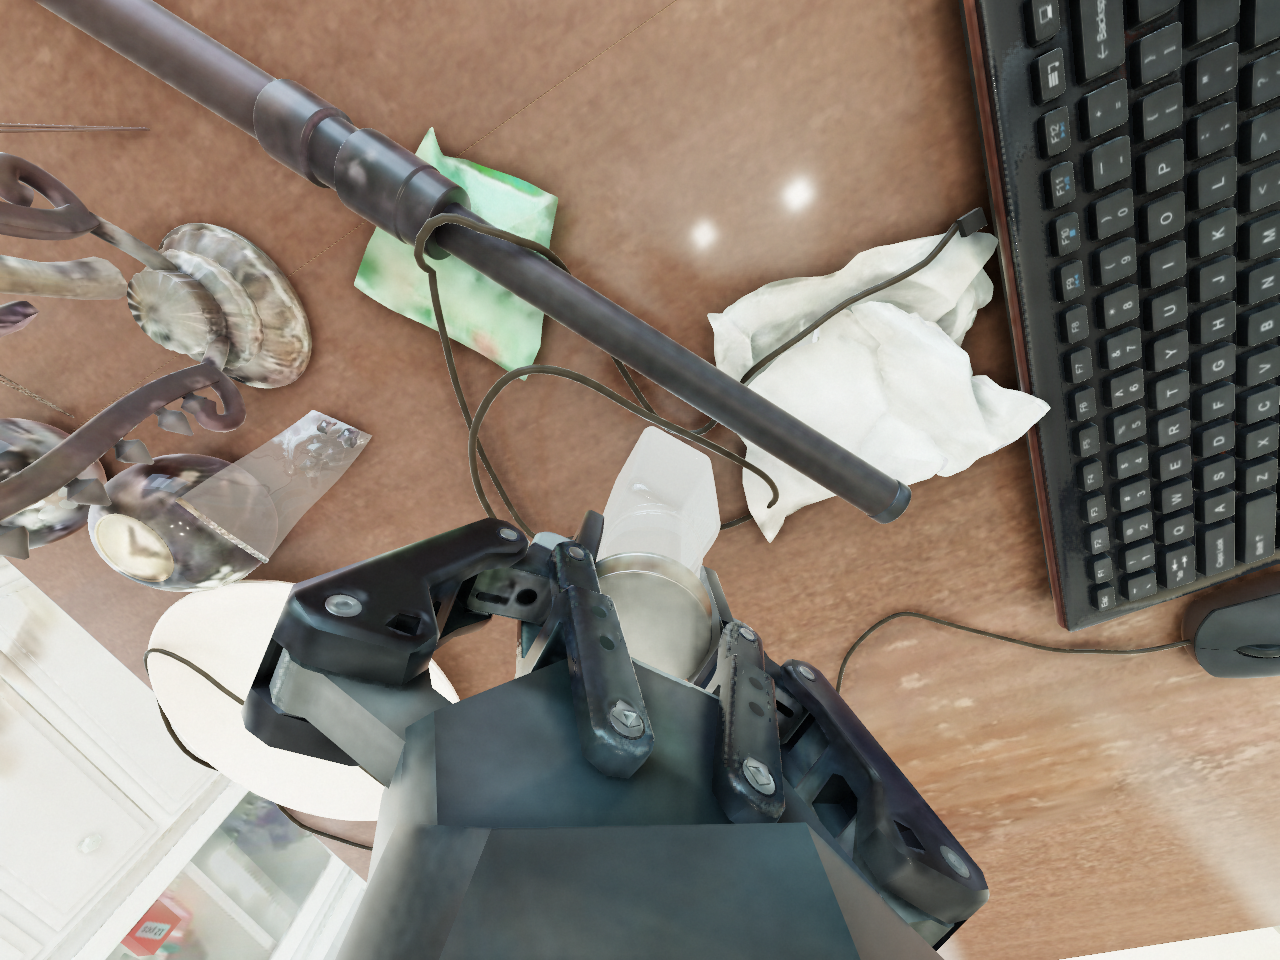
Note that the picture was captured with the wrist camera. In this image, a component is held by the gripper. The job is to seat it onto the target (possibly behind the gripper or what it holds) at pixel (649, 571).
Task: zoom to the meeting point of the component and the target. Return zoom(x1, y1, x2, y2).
zoom(560, 490, 770, 700)
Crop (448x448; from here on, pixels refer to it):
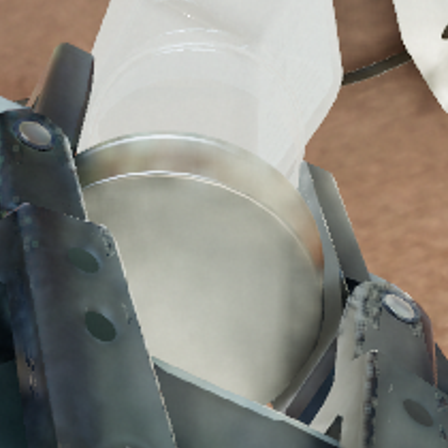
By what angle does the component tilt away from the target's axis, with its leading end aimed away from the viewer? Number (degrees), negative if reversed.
2
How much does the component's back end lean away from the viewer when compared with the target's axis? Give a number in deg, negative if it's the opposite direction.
-2
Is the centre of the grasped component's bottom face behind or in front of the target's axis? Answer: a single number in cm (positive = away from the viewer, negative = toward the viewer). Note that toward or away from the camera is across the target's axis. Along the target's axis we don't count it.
0.02
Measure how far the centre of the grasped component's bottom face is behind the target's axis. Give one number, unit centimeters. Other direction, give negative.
0.02
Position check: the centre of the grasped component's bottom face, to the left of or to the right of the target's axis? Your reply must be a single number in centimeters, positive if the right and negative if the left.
-0.22
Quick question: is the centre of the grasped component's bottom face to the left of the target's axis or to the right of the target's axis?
Left
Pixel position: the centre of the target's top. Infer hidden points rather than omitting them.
[191, 173]
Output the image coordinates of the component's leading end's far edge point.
[156, 384]
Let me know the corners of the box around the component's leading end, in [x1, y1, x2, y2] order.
[17, 128, 322, 384]
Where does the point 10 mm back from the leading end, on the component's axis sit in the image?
[164, 308]
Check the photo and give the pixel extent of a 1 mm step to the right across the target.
5.9
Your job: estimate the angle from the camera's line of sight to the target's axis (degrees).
33°
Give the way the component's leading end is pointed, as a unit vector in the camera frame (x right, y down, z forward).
[0.05, -0.35, 0.94]
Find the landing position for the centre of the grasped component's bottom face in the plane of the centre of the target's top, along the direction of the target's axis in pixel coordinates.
[178, 173]
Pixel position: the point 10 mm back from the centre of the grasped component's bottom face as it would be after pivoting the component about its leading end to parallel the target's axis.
[163, 309]
